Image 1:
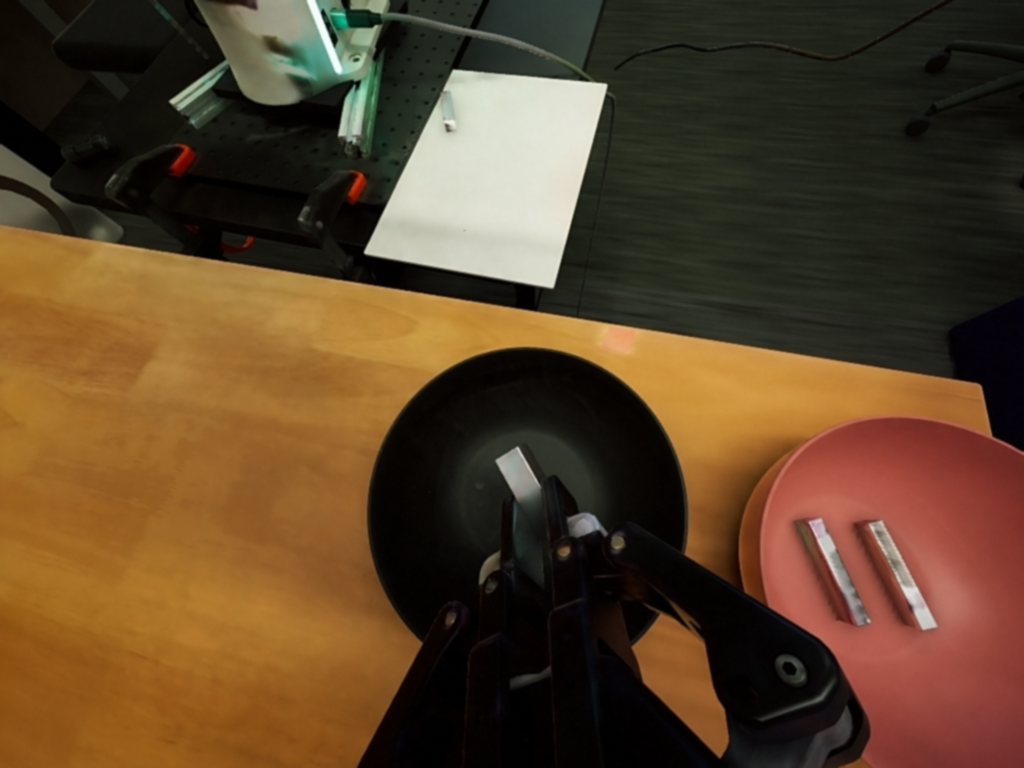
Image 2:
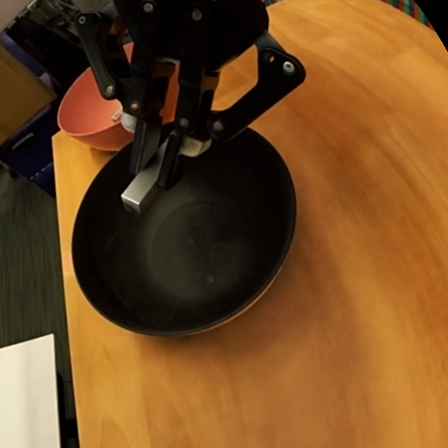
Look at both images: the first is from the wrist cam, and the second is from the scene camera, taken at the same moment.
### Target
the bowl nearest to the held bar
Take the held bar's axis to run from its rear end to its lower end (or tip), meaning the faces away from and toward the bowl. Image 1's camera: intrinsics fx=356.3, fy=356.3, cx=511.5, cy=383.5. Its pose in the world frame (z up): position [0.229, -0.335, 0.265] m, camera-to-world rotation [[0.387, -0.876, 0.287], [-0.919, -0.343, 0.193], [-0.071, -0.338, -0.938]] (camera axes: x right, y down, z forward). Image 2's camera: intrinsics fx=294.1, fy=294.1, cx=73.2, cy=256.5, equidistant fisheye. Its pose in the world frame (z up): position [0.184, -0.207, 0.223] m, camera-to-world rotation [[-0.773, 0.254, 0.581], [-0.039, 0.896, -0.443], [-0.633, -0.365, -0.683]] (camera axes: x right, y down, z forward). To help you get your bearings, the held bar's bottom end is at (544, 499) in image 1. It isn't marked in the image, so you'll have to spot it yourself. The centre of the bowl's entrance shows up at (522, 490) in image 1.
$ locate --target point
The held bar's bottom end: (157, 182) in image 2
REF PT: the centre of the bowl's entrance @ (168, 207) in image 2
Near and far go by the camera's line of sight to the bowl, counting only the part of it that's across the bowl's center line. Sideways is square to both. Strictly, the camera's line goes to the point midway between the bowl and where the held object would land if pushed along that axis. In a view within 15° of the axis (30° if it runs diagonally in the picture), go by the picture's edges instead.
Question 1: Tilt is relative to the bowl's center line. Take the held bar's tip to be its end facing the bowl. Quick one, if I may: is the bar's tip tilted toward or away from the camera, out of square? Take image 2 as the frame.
Away
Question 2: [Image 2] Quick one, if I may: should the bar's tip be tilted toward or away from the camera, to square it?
Toward
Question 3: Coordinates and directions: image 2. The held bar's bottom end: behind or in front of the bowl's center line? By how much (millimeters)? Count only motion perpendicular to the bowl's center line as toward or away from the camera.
11.2 mm behind
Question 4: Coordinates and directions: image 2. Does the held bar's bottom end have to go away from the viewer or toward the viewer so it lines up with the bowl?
Toward
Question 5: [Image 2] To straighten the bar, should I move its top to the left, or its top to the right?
Top to the left
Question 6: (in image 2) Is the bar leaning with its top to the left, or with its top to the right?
Top to the right
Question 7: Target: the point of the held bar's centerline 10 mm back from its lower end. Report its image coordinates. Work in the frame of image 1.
(541, 505)
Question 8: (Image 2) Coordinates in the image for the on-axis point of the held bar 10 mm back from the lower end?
(156, 173)
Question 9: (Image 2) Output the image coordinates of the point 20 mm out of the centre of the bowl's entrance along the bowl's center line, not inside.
(155, 191)
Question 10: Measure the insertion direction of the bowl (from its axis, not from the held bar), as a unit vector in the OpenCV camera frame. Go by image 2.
[0.63, 0.36, 0.68]
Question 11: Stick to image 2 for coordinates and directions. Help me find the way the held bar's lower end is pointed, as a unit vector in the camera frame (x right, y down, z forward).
[0.31, 0.40, 0.87]
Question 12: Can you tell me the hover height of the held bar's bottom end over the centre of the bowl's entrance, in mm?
13.9
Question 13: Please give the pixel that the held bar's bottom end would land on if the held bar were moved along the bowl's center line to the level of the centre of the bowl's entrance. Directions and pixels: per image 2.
(166, 193)
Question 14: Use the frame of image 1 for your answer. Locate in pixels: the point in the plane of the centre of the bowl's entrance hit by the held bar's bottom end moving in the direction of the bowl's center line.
(544, 500)
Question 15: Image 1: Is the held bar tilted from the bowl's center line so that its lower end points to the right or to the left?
Right
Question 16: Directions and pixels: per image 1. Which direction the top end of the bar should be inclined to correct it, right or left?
It should be inclined to the right.
